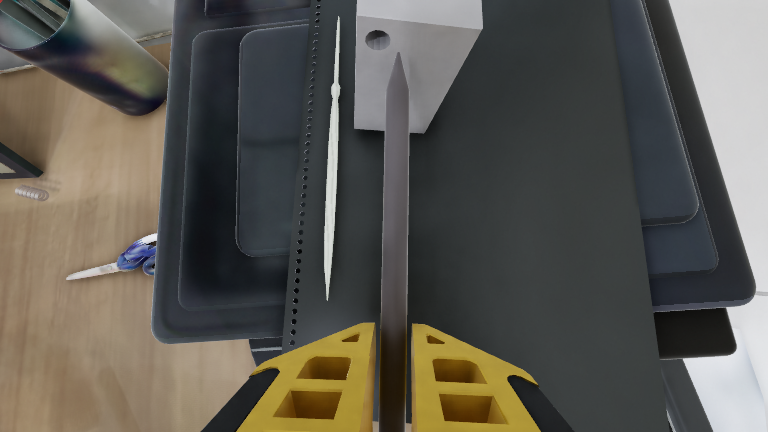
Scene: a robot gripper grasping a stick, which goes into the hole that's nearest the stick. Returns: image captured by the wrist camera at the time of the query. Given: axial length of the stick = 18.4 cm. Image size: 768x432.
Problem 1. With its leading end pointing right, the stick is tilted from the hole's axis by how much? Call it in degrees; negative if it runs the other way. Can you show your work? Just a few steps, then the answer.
Leading end at [398, 52]
50 mm back along its center line: [395, 193]
If it were straight, that would be at [397, 190]
The difference has a component of 1.1 px left
At about 3.07 px/mm, that's 1.1 / 3.07 = 0.4 mm
Its back end leans asin(0.4 / 50) = 0° that way
Answer: 0
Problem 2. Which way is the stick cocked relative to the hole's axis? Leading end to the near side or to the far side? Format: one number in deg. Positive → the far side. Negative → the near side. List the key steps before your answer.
Leading end at [398, 52]
50 mm back along its center line: [395, 193]
If it were straight, that would be at [397, 190]
The difference has a component of 3.1 px to the far side
At about 0.81 px/mm, that's 3.1 / 0.81 = 3.8 mm
Its back end leans asin(3.8 / 50) = 4° that way, so its leading end points to the near side
Answer: -4
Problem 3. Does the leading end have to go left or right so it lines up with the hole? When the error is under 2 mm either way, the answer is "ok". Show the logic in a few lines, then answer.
Leading end at [398, 52], hole at [377, 40]
Gap along the axis ≈ 11.4 mm
Pushed straight in, it lands at [398, 23]
Its miss has a component of 20.4 px right
Scale that way ≈ 2.7 px/mm
Offset = 20.4 / 2.7 = 7.6 mm
Answer: left
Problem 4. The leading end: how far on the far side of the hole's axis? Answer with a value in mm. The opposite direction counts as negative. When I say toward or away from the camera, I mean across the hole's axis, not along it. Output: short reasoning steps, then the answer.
Leading end at [398, 52], hole at [377, 40]
Gap along the axis ≈ 11.4 mm
Pushed straight in, it lands at [398, 23]
Its miss has a component of 16.9 px to the near side
Scale that way ≈ 2.23 px/mm
Offset = 16.9 / 2.23 = 7.6 mm
Answer: -7.6
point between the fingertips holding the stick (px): [393, 332]
